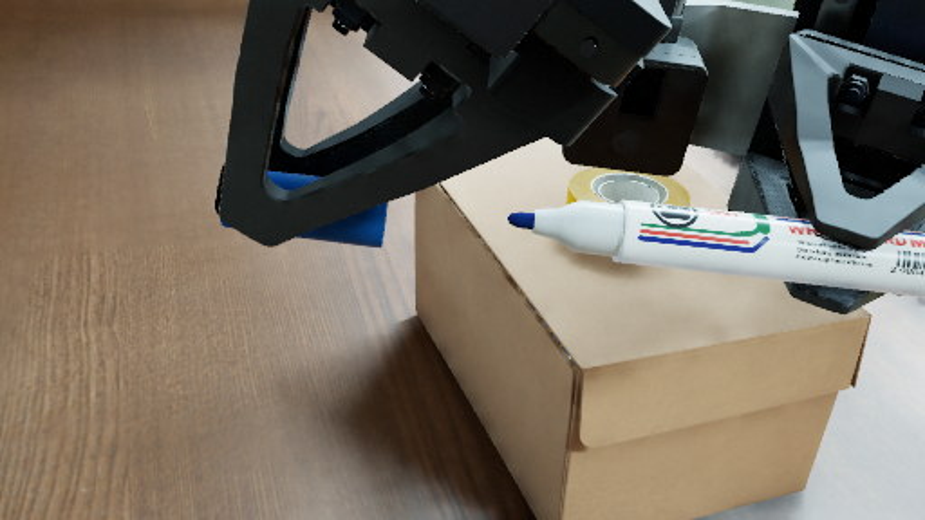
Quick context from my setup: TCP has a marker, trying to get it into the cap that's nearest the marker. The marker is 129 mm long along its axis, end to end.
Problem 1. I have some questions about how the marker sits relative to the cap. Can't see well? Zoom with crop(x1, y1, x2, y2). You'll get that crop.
crop(320, 10, 660, 350)
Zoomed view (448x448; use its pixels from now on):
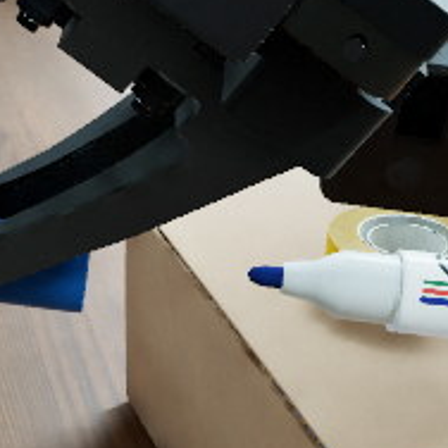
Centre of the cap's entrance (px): (87, 271)
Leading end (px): (247, 274)
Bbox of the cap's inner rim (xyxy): [82, 235, 91, 308]
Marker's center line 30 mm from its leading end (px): (405, 291)
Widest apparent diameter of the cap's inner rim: 74 px
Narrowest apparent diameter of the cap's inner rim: 2 px
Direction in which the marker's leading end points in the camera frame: [-0.99, -0.11, -0.06]
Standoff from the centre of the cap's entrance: 29.4 mm
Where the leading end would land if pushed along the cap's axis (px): (89, 254)
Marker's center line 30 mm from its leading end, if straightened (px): (405, 293)
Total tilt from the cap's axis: 1°
